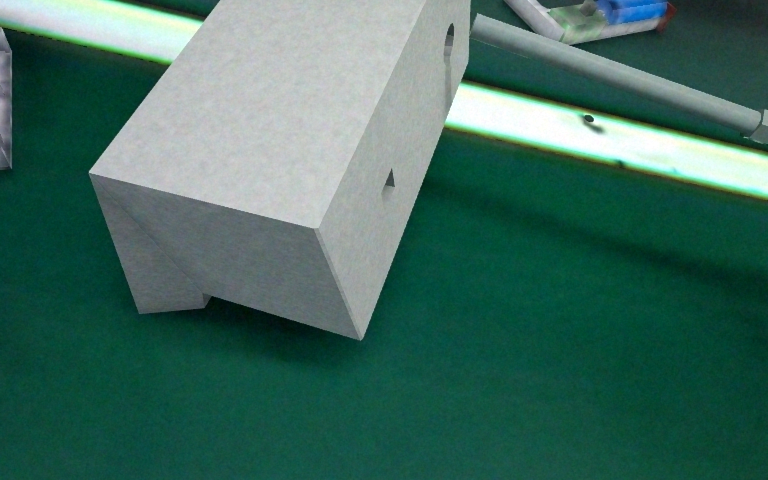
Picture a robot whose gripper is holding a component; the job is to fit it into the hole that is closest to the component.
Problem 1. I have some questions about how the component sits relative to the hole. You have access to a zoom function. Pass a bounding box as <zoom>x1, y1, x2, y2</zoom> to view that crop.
<zoom>420, 0, 600, 180</zoom>
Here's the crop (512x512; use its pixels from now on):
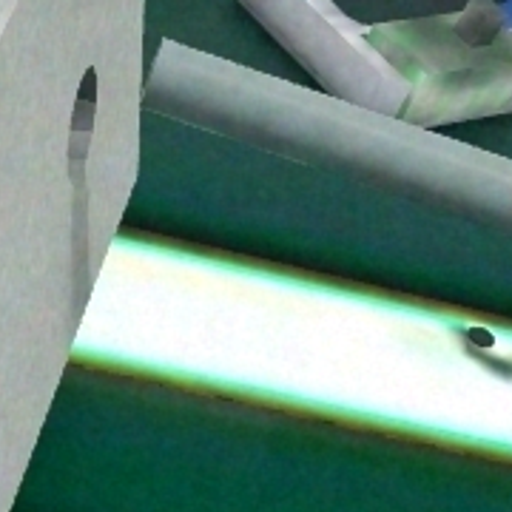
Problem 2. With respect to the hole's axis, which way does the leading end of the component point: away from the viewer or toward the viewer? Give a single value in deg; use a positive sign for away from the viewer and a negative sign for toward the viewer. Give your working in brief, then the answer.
If it were straight, the component would be seen about 80° from end-on
It's seen about 93° from end-on
Its rear end leans 93 - 80 = 13° away from the viewer, so its leading end points toward the viewer
Answer: -13
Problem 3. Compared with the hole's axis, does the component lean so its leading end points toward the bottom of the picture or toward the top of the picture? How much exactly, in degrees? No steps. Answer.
Up, 11 degrees
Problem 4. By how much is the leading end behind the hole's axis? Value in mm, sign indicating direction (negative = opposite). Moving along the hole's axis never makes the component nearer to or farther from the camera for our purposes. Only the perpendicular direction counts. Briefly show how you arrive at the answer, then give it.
Leading end at [150, 72], hole at [82, 125]
Gap along the axis ≈ 6.9 mm
Pushed straight in, it lands at [86, 64]
Its miss has a component of 5.3 px toward the viewer
Scale that way ≈ 2.01 px/mm
Offset = 5.3 / 2.01 = 2.6 mm
Answer: -2.6
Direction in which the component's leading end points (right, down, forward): [-0.95, -0.32, -0.03]
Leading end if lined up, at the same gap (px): [144, 134]
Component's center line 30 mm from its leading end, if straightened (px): [449, 110]
